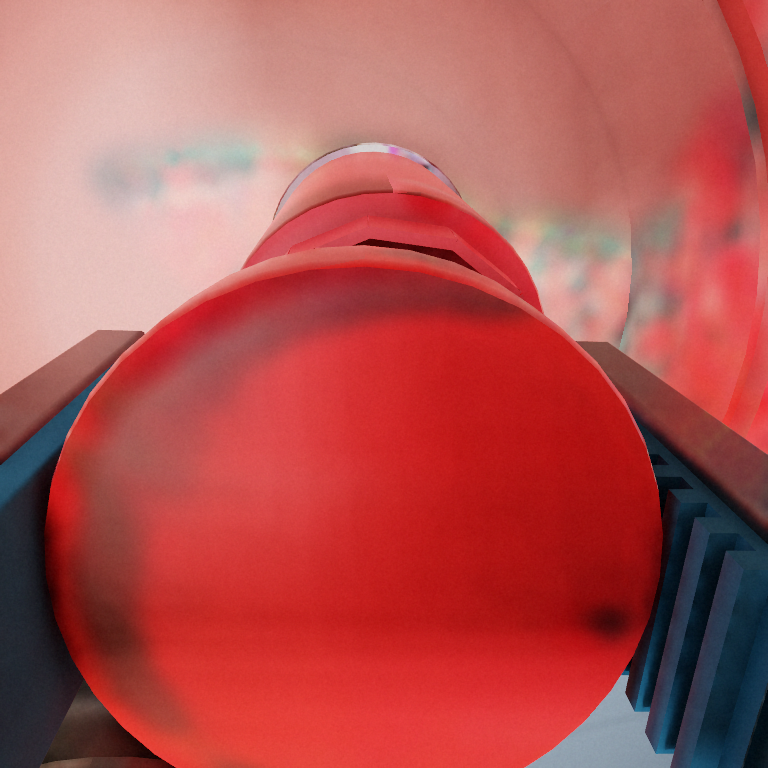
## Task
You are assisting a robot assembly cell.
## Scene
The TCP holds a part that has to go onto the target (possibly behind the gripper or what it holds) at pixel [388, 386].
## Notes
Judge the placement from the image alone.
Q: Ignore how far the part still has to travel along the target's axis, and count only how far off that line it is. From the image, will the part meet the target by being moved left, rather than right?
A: No
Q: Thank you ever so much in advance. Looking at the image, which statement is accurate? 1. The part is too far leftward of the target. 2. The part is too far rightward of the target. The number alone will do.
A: 1
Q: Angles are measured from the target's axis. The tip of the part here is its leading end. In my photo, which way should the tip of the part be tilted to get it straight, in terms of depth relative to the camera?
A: Toward the camera
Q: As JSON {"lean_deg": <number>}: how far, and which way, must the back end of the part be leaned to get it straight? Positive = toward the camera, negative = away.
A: {"lean_deg": -8}
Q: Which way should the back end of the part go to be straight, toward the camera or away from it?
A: Away from the camera, by 8°.
